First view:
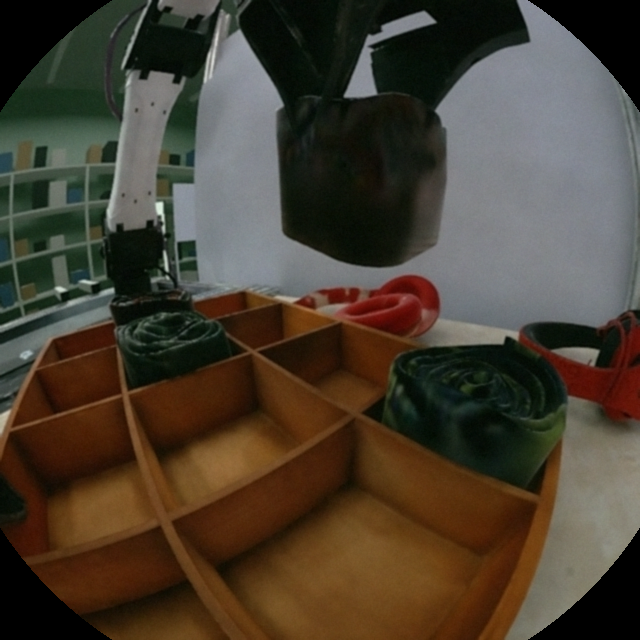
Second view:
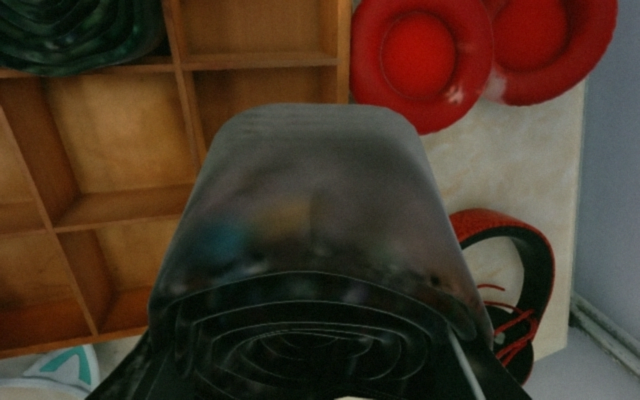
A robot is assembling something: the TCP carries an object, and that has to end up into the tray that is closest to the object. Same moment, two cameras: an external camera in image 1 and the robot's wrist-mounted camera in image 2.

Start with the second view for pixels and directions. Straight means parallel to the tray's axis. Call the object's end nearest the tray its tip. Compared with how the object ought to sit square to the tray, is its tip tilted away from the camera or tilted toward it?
Toward it
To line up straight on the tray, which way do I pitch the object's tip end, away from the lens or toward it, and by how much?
Away from the lens, 11°
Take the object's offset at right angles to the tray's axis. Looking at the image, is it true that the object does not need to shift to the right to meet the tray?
Yes
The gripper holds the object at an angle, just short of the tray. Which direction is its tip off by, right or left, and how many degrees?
Right, 18 degrees
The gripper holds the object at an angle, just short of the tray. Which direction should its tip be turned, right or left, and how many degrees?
Left, 18 degrees
